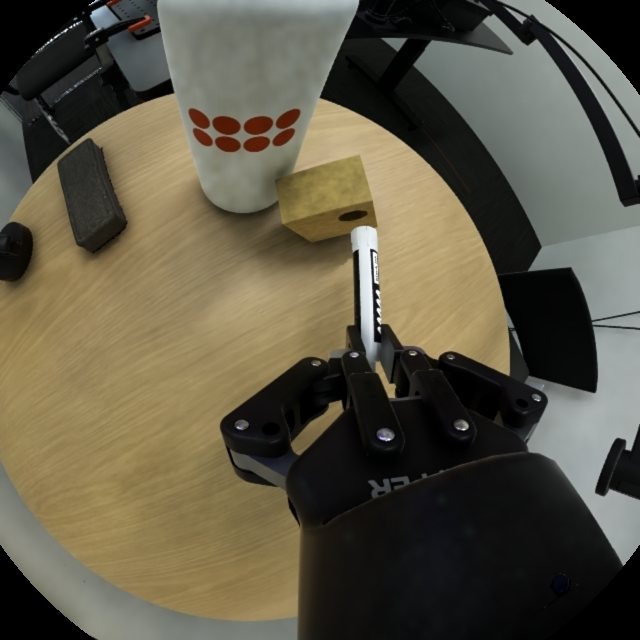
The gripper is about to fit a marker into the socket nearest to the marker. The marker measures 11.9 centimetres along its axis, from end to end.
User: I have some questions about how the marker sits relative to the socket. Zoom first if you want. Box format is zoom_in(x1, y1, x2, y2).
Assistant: zoom_in(280, 180, 450, 350)
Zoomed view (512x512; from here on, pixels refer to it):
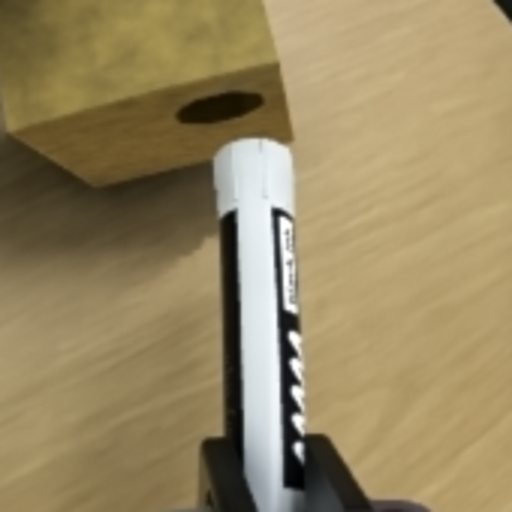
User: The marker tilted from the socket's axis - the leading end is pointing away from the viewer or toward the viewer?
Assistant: away
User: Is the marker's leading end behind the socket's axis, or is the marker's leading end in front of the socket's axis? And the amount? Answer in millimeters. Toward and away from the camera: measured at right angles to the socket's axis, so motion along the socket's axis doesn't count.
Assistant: Unclear from this view: somewhere between 12 mm in front and 1 mm in front. I'd look again from closer, or from another side.
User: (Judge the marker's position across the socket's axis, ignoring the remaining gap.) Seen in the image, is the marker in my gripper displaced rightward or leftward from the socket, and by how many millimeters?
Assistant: Rightward, 5 mm
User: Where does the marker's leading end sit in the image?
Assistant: (252, 159)
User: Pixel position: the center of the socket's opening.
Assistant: (219, 108)
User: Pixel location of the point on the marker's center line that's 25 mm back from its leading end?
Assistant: (257, 250)
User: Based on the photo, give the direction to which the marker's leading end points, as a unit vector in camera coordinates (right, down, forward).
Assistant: [0.02, -0.97, 0.25]
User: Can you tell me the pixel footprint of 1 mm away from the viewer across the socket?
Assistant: 1.2
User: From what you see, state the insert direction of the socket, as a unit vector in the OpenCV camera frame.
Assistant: [-0.19, -0.98, -0.04]
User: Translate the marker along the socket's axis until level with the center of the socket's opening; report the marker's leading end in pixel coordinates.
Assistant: (238, 99)
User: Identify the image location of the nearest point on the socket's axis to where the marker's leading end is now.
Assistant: (233, 167)
